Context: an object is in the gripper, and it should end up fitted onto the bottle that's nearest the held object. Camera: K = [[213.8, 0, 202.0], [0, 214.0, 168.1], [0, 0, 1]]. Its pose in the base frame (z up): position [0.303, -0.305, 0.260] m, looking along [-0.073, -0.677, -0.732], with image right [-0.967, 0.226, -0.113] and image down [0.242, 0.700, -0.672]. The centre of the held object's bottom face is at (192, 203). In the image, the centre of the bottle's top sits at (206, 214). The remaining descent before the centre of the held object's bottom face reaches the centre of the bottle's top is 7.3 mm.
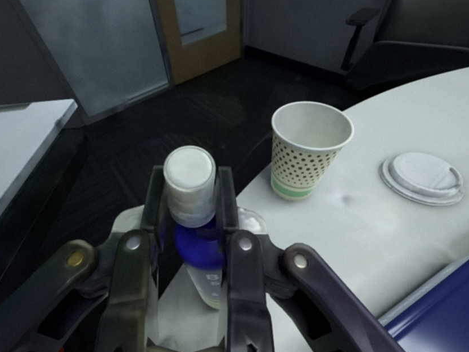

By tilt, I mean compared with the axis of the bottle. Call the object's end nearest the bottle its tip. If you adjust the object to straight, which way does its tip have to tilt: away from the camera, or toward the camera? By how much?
Toward the camera, 16 degrees
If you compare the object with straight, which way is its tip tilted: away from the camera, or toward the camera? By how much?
Away from the camera, 16 degrees
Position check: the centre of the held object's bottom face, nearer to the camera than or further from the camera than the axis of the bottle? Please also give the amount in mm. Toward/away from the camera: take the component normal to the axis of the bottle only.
further, 4.9 mm
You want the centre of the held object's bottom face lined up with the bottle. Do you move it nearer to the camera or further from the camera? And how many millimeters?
nearer, 4.9 mm
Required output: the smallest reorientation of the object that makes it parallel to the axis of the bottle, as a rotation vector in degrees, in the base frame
[16, 4, 0]
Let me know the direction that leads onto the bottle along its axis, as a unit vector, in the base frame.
[0.00, 0.00, -1.00]
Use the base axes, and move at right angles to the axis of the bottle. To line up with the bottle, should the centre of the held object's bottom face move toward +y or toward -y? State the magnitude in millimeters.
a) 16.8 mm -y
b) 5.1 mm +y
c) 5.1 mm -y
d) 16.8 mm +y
b
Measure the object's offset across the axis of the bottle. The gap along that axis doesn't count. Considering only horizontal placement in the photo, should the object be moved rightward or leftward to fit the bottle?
It should be moved rightward.
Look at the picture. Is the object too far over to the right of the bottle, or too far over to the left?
left
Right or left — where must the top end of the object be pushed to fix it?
It must be pushed to the left.
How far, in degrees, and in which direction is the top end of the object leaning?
4° to the right
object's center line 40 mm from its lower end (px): (190, 174)
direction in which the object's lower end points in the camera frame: [-0.01, 0.46, 0.89]
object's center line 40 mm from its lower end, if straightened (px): (180, 155)
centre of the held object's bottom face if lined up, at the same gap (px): (205, 207)
